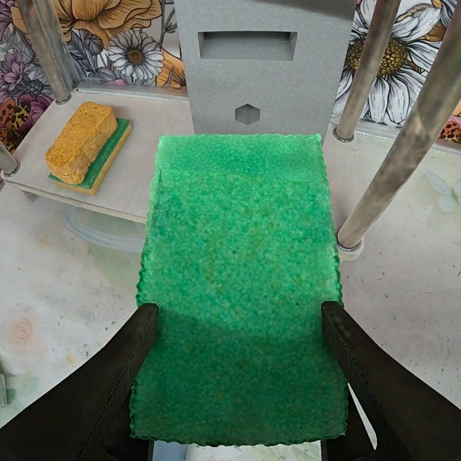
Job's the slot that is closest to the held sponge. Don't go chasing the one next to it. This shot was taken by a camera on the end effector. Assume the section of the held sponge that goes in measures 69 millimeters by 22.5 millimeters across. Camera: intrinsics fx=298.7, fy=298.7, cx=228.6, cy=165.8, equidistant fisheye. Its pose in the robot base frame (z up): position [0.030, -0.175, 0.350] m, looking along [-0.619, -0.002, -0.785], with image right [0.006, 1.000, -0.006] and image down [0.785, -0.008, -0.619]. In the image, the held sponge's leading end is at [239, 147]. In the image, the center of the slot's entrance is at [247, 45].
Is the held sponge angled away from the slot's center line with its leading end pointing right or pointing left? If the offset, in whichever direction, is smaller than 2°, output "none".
none
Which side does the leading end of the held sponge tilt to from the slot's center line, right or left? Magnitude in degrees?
1.0° left
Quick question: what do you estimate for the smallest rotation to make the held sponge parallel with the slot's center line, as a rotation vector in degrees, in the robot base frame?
[0, -6, -1]
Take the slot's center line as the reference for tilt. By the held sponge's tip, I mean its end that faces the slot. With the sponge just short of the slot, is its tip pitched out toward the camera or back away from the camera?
Out toward the camera
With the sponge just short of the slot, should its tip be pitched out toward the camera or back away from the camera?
Back away from the camera
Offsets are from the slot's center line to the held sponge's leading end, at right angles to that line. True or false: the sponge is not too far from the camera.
True
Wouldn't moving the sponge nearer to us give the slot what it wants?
No
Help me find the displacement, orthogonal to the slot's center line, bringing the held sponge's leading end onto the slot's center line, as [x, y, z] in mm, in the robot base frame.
[0.2, 4.8, -8.3]
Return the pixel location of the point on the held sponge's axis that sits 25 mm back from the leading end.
[239, 198]
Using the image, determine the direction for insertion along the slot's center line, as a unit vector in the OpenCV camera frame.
[0.04, -0.78, 0.62]
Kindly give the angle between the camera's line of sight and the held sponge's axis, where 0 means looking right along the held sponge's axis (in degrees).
54.2
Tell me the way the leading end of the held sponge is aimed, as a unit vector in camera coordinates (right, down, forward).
[0.02, -0.85, 0.53]
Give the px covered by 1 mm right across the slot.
1.4
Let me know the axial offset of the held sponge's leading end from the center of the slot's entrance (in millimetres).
108.3
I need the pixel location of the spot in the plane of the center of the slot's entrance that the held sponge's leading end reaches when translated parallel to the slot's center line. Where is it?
[241, 35]
